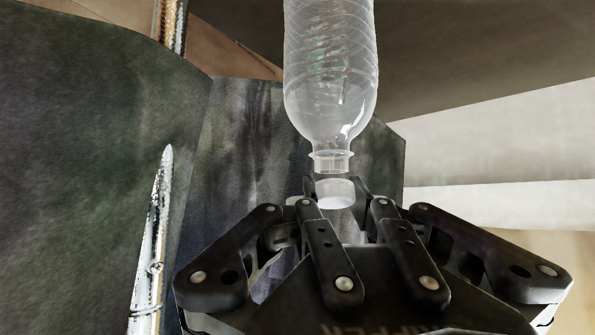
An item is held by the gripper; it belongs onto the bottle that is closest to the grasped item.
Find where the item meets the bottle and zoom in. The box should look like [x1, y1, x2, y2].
[290, 140, 390, 240]
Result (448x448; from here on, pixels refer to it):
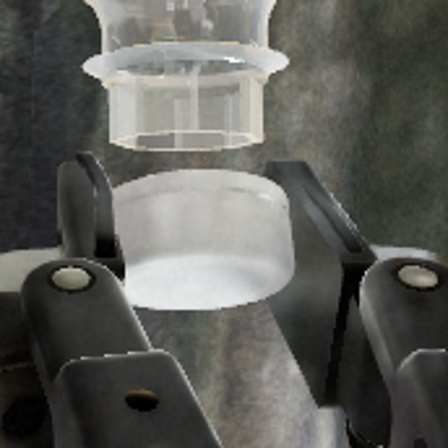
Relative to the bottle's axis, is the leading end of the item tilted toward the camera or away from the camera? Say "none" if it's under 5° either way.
away
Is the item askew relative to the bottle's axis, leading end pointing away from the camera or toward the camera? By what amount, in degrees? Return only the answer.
17° away
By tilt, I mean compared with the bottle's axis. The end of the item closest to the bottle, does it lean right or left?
It leans left.
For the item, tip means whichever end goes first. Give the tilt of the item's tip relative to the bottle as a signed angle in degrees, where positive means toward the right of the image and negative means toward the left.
-3°
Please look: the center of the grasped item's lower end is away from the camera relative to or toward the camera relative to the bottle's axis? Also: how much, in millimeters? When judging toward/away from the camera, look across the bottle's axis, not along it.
Unclear from this view: probably between 7 mm toward and 5 mm away. I'd look again from closer, or from another side.
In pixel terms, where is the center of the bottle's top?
(187, 141)
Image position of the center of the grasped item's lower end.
(190, 207)
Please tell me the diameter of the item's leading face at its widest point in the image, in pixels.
192
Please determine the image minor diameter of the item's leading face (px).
71
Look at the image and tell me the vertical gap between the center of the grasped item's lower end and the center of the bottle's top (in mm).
10
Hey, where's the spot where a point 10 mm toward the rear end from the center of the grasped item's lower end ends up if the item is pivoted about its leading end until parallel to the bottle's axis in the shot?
(192, 274)
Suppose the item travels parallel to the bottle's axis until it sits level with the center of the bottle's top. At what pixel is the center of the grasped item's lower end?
(189, 141)
